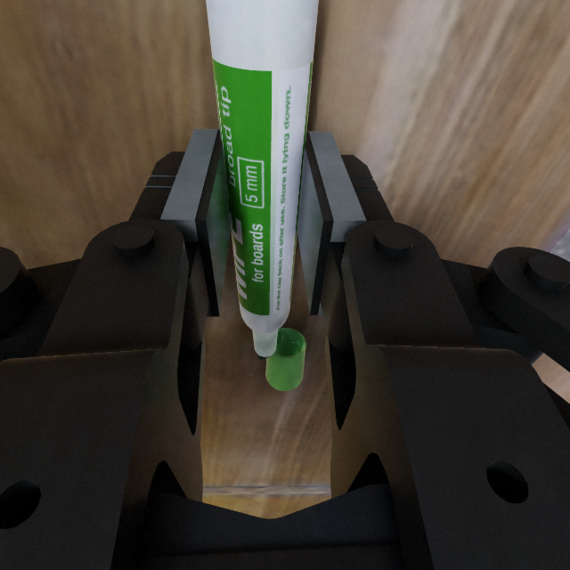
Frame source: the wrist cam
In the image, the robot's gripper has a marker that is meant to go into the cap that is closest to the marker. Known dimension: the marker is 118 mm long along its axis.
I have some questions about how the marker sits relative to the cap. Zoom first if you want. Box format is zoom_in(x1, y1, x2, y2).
zoom_in(180, 290, 310, 420)
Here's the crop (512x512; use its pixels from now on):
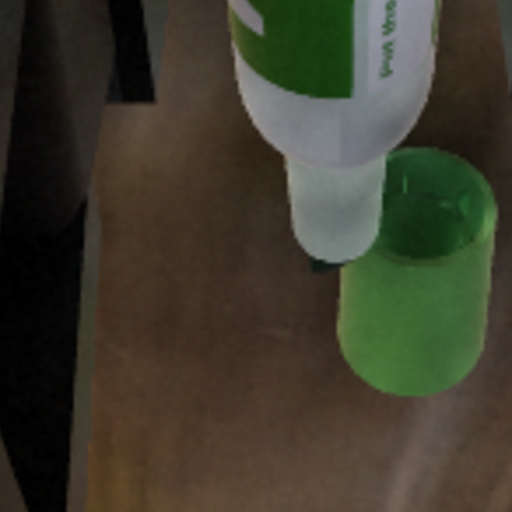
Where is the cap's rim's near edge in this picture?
[420, 259]
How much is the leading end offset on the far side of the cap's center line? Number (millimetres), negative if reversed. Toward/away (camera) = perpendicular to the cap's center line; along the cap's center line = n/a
-9.5
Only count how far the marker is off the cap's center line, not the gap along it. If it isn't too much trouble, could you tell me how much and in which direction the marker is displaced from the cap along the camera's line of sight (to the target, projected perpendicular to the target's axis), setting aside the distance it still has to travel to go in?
9.5 mm toward the camera
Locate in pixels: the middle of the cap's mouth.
[421, 204]
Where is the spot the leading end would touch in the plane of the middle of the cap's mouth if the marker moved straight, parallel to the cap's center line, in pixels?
[327, 279]
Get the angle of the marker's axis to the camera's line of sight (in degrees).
32°
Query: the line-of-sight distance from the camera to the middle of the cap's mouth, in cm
14.4 cm
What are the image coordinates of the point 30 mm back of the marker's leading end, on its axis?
[324, 70]
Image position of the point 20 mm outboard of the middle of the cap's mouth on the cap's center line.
[431, 74]
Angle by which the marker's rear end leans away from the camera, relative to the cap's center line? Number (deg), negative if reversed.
-3
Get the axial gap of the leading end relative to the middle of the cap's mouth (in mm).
2.0 mm
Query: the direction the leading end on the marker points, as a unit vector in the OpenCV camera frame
[-0.04, 0.69, 0.72]
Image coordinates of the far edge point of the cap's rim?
[422, 153]
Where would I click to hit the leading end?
[327, 267]
